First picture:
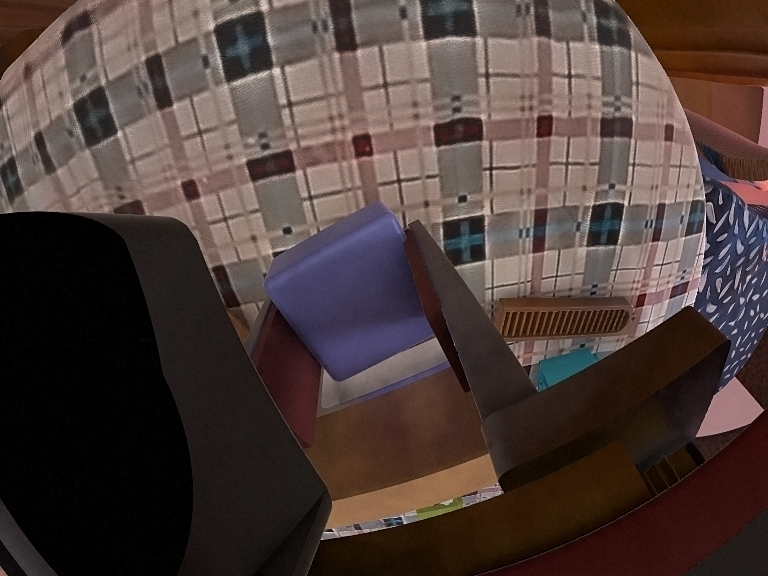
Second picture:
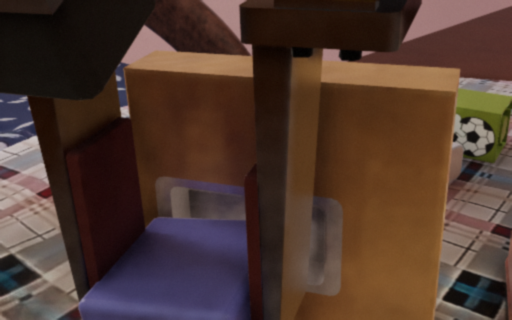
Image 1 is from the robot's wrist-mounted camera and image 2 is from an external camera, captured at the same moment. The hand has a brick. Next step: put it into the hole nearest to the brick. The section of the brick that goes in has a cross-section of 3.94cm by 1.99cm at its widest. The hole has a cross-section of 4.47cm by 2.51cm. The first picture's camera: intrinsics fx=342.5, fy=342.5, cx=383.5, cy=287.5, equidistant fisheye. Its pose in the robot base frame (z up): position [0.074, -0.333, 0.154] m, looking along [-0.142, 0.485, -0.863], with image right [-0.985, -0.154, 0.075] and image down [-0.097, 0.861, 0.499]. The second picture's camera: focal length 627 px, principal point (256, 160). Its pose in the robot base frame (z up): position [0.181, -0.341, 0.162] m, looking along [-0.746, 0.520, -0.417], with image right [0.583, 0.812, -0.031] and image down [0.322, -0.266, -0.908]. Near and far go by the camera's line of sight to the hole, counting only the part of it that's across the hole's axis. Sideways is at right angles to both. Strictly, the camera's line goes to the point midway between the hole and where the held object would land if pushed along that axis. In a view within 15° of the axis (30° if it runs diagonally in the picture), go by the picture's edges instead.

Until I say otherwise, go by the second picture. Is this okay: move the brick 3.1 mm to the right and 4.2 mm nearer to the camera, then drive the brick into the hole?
No. Turn the brick 7° clockwise, as seen from its tail end. Then make that move, and guide it straight in.
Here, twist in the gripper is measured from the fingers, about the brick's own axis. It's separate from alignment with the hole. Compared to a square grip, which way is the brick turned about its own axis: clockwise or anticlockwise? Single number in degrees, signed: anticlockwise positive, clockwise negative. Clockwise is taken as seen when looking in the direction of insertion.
8
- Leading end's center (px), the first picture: (387, 341)
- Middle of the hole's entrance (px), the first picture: (380, 359)
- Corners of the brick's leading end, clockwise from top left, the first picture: (333, 351), (431, 299), (450, 328), (337, 386)
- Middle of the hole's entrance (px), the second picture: (245, 235)
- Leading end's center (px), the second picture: (224, 247)
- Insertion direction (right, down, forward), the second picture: [0.33, -0.40, 0.85]
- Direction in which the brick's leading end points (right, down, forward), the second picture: [0.33, -0.43, 0.84]
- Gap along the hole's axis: 4.5 mm
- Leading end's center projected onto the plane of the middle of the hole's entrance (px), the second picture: (230, 238)
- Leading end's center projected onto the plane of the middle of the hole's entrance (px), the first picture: (392, 350)
